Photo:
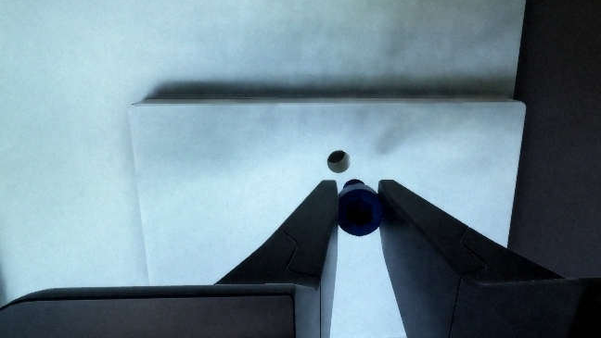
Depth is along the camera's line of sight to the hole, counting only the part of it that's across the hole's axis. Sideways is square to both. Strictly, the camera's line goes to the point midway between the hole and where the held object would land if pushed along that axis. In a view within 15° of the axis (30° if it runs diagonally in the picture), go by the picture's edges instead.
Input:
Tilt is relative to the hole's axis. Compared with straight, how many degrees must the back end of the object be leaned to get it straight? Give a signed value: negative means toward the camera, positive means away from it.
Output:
+11°
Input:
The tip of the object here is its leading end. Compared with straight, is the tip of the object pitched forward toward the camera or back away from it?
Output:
The tip is pitched back away from the camera.
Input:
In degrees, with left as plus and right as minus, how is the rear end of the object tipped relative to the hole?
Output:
+3°
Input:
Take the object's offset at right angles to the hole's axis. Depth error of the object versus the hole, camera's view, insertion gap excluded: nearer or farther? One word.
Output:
farther
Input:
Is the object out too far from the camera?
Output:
Yes
